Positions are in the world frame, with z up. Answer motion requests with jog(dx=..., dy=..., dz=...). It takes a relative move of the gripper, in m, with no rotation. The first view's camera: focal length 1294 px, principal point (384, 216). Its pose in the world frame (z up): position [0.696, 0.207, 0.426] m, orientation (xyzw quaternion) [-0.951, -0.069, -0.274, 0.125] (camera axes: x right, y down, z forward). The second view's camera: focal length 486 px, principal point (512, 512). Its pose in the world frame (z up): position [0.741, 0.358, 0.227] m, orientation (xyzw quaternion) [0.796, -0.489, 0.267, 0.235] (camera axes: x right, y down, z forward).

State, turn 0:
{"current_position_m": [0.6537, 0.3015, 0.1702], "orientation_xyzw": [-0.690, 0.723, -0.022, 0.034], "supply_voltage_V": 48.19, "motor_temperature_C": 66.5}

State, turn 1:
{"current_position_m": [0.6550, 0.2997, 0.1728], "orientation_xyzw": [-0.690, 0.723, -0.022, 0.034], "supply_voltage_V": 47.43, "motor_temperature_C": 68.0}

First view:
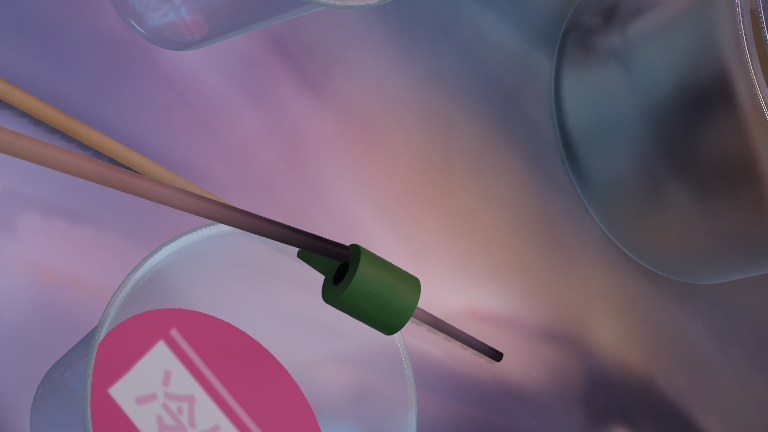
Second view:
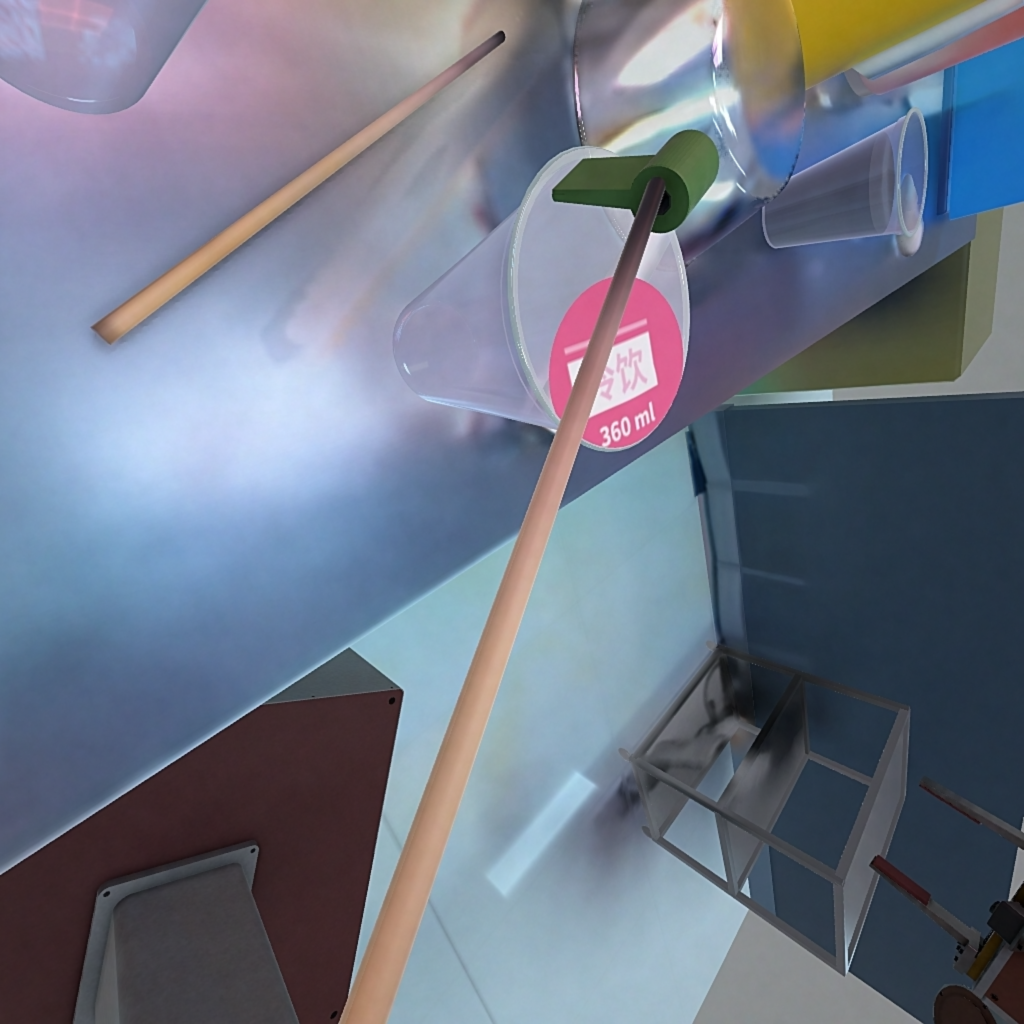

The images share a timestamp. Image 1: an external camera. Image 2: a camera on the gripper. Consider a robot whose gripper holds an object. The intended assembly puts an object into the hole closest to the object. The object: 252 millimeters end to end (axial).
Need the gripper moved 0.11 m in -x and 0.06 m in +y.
jog(dx=-0.1100, dy=0.0600, dz=0.0000)
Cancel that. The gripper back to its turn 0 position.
jog(dx=-0.0013, dy=0.0018, dz=-0.0026)
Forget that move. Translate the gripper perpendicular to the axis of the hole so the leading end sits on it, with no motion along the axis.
jog(dx=-0.0012, dy=-0.0041, dz=-0.0021)
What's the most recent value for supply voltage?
47.43 V
